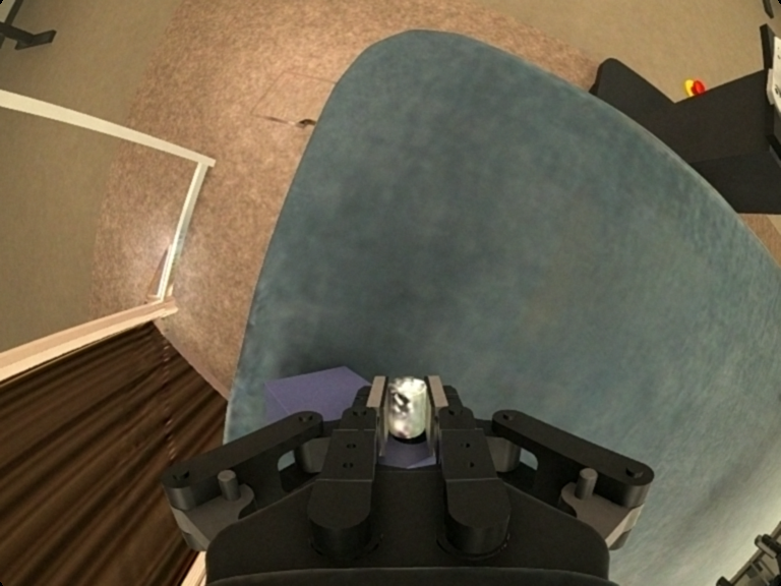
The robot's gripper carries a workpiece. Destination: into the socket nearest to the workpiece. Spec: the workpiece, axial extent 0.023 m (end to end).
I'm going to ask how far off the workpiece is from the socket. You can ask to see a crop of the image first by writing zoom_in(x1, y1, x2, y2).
zoom_in(360, 380, 470, 490)
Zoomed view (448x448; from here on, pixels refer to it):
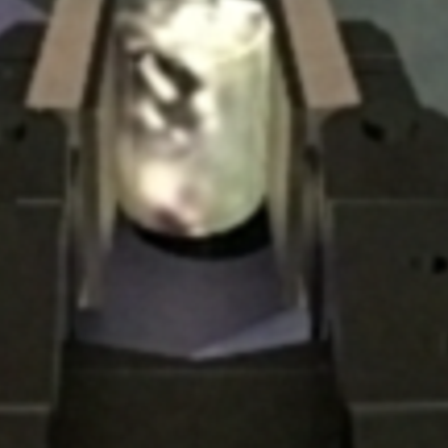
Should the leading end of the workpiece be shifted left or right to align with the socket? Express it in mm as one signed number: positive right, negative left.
2.1
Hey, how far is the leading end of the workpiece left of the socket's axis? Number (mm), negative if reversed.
2.1
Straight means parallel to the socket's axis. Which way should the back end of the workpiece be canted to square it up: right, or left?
It should be canted right.
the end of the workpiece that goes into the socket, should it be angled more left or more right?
left
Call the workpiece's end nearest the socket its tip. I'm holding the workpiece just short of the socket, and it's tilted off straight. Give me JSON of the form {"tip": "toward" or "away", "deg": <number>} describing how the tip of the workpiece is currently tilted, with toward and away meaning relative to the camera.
{"tip": "away", "deg": 5}
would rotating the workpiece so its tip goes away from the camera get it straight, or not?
no
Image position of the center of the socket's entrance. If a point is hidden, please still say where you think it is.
(206, 214)
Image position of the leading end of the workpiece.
(191, 190)
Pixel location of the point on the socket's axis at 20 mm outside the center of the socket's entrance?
(222, 64)
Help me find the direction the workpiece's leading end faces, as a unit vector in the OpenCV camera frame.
[0.01, 0.96, 0.27]
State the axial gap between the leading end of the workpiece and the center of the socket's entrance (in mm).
3.8
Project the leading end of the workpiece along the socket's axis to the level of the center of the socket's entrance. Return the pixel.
(188, 217)
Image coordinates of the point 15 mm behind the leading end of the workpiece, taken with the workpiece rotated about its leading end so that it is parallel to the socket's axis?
(202, 76)
